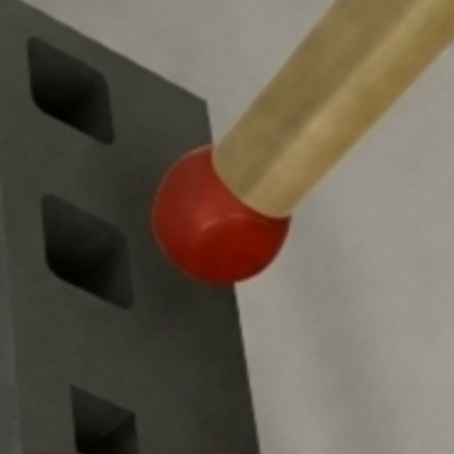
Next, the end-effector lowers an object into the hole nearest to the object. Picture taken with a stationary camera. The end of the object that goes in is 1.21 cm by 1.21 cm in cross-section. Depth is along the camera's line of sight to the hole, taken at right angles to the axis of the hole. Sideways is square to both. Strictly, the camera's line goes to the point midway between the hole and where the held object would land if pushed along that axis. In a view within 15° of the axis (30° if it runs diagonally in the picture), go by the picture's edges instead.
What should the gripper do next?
Swing the object's back end 8 degrees down in the image, pivoting on its leading end. Shift the object 7.5 mm up in the image. Then guide it straight in.
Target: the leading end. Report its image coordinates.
(187, 253)
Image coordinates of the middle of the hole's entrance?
(87, 251)
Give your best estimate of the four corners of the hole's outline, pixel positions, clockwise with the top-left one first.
(39, 187), (125, 230), (135, 314), (46, 272)
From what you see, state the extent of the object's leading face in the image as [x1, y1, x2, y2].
[144, 214, 229, 292]
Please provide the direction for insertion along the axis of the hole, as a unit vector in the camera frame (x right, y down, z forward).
[-0.63, 0.54, 0.56]
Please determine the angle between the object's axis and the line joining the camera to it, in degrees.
60 degrees
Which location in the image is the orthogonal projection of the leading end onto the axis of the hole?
(143, 202)
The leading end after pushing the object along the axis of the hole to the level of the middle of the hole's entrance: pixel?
(130, 301)
